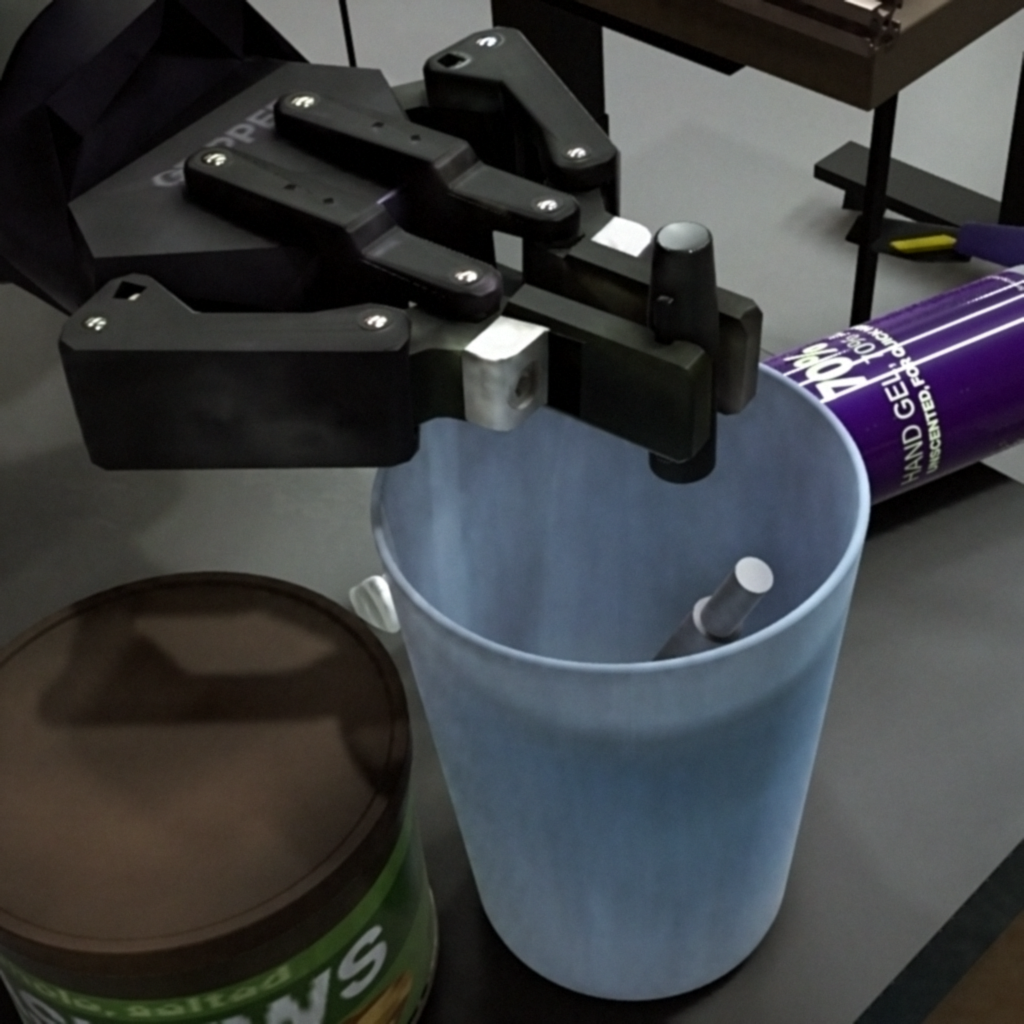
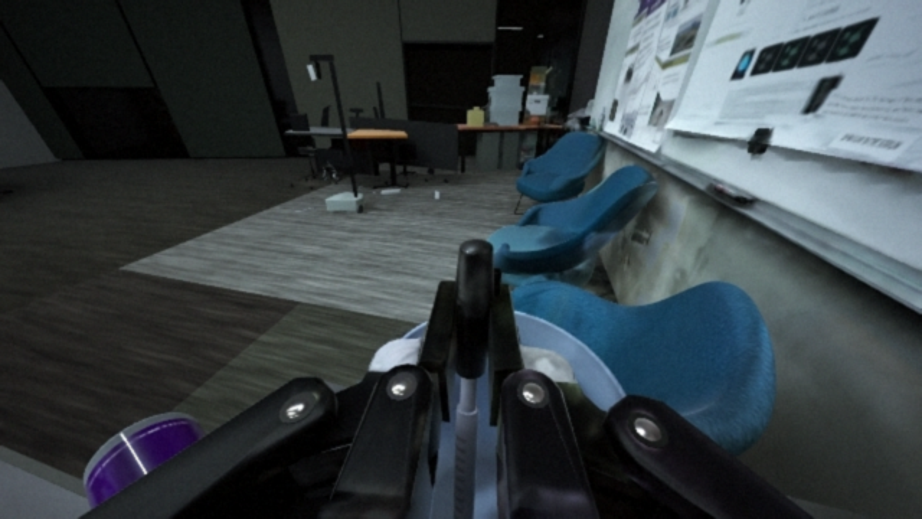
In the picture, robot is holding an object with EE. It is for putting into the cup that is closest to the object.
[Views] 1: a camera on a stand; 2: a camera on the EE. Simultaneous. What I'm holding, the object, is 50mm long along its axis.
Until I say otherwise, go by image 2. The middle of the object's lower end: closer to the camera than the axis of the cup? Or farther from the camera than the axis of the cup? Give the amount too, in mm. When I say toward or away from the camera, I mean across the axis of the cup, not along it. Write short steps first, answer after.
Image 2: bottom at [470, 365], cup at [495, 391]
Image 1: bottom at [682, 462], cup at [617, 485]
Let g be the gap along the axis, d the offset away from image 2's camera, and s the offset to the right in image 2
s ≈ -9.4 mm
In image 2 it looks 7.4 mm out along the axis: 0.58 g + 0.81 d + 0.06 s = 7.4
In image 1 it looks 3.7 mm out along the axis: 0.74 g - 0.4 d - 0.54 s = 3.7
Solving: g = 2.5 mm, d = 8.0 mm
Final answer: farther, 8.0 mm
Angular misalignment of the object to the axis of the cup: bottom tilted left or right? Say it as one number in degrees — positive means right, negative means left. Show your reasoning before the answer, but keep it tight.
Bottom at [470, 365]
30 mm back along its center line: [473, 300]
If it were straight, that would be at [471, 301]
The difference has a component of 1.6 px right
At about 3.15 px/mm, that's 1.6 / 3.15 = 0.5 mm
Its back end leans asin(0.5 / 30) = 1° that way, so its bottom points left
Final answer: -1
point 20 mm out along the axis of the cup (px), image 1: [614, 400]
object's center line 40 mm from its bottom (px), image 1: [683, 284]
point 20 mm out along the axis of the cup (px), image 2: [498, 351]
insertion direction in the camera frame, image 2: [0.00, 0.87, 0.50]
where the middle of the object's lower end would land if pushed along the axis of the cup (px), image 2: [470, 370]
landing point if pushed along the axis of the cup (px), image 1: [682, 472]
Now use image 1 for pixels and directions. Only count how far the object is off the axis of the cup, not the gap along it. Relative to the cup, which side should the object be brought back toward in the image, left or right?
Left
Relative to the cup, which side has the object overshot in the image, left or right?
Right
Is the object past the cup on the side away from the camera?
Yes
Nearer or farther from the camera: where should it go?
nearer
